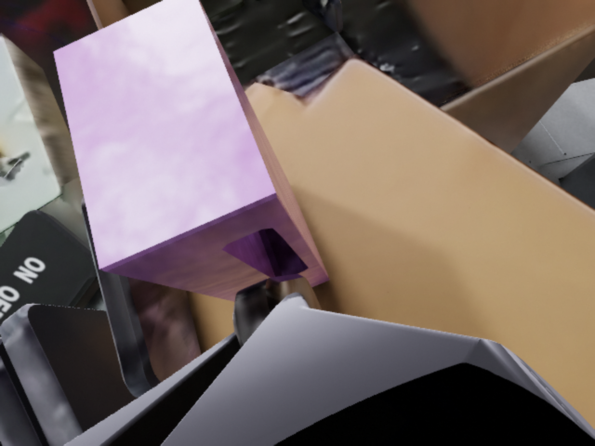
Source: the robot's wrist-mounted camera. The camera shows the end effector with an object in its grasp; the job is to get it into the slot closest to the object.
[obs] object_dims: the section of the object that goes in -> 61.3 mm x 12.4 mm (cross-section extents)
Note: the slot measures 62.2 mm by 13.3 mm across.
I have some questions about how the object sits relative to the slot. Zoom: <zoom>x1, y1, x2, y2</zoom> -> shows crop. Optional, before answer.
<zoom>150, 140, 360, 350</zoom>
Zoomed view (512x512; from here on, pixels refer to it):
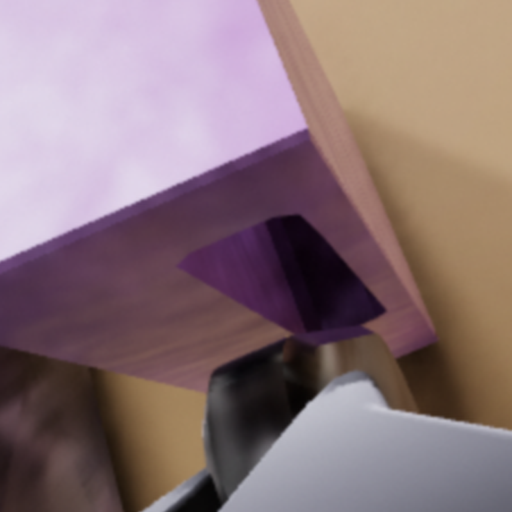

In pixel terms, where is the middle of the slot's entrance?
(306, 294)

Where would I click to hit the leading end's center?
(300, 340)

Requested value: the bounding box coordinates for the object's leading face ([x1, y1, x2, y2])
[203, 320, 365, 370]

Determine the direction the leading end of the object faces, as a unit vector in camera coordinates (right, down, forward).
[-0.39, -0.91, 0.16]

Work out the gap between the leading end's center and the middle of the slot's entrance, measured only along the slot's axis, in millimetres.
5.6 mm

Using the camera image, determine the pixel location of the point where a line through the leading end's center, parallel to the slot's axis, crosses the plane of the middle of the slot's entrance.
(285, 298)

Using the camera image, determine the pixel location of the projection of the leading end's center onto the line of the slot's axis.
(322, 335)

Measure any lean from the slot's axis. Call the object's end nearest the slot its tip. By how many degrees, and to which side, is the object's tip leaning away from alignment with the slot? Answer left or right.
1.9 degrees, left

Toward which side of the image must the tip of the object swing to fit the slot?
Right

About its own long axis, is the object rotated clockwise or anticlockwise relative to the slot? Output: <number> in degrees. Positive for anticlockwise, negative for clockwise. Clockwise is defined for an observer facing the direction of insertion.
3.7

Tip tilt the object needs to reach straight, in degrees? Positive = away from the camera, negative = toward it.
+9.1°

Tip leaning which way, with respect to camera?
Toward the camera.

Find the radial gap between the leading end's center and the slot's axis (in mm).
3.1 mm
